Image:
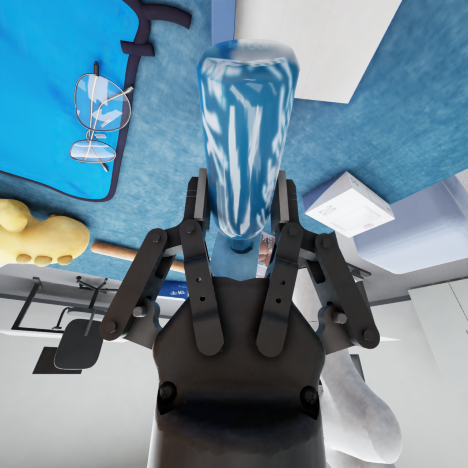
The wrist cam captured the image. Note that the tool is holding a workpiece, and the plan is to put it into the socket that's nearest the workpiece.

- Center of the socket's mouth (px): (241, 242)
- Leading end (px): (239, 240)
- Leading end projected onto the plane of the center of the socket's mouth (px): (239, 242)
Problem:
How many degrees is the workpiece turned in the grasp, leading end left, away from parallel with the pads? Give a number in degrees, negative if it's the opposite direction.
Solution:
-0.4
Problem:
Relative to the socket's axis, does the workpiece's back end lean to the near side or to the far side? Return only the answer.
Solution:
Far side
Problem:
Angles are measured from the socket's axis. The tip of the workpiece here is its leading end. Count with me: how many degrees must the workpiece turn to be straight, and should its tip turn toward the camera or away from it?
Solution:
4.8 degrees, away from the camera.
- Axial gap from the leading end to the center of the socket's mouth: 3.8 mm
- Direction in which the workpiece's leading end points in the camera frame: [-0.01, 0.59, 0.81]
